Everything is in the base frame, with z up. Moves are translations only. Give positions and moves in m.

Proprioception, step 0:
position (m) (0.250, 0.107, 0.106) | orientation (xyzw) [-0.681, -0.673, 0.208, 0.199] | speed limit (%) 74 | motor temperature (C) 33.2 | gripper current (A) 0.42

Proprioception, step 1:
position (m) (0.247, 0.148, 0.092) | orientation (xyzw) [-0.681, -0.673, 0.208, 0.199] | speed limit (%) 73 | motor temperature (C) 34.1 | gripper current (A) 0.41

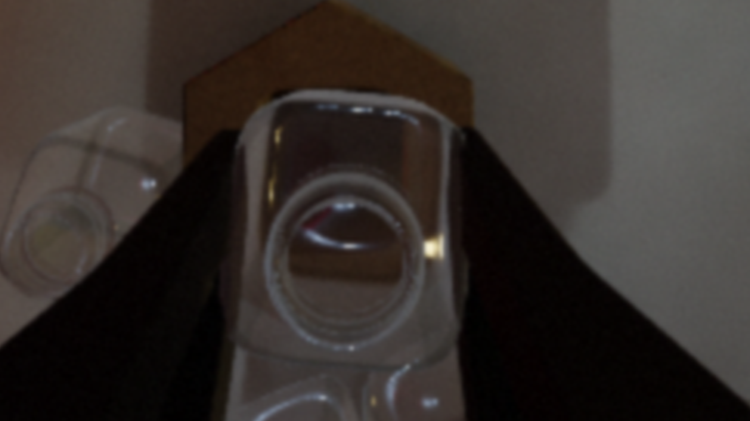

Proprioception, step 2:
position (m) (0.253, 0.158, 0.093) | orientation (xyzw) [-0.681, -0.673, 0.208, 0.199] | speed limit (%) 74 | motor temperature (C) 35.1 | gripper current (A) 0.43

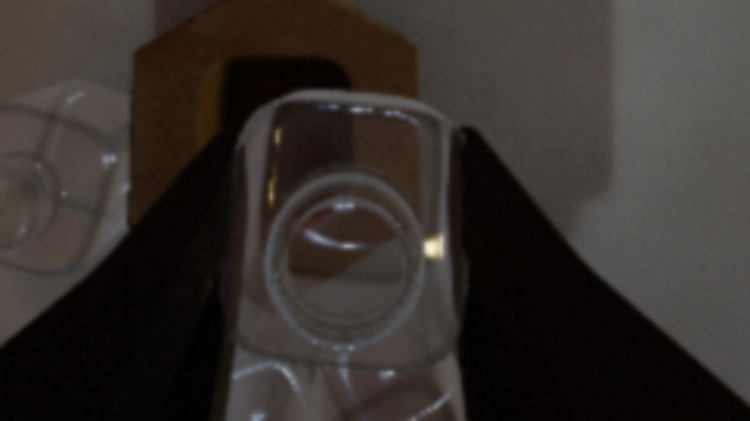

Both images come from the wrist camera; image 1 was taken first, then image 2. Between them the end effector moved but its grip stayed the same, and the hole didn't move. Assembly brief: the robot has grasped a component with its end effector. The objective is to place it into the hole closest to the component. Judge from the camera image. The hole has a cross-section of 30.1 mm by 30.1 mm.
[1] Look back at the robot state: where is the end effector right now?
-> (0.253, 0.158, 0.093)
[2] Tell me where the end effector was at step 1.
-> (0.247, 0.148, 0.092)
